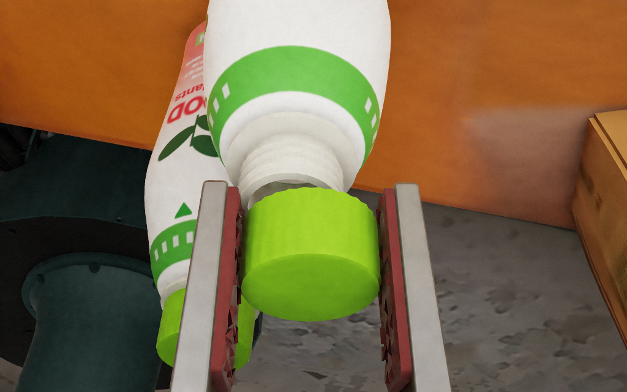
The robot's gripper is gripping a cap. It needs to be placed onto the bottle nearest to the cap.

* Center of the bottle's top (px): [290, 210]
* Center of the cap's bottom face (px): [309, 230]
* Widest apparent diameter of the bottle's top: 102 px
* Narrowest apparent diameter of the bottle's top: 69 px
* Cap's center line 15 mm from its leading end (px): [310, 286]
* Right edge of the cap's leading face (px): [377, 230]
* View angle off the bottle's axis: 47 degrees
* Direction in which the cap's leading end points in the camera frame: [-0.01, -0.78, 0.63]
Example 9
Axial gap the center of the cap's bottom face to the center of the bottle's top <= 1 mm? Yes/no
No
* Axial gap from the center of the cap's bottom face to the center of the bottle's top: 6.5 mm
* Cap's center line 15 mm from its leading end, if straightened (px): [309, 283]
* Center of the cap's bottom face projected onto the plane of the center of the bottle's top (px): [309, 209]
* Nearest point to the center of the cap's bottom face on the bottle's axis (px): [289, 230]
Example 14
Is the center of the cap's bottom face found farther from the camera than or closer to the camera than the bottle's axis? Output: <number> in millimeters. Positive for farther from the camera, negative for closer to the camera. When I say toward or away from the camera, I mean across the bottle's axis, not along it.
-0.2
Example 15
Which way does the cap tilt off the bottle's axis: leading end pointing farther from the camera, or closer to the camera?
Closer
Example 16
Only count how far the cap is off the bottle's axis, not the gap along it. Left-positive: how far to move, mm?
4.8 mm
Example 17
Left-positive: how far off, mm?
-4.8 mm
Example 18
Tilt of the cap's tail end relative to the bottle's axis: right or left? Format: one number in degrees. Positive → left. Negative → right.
-1
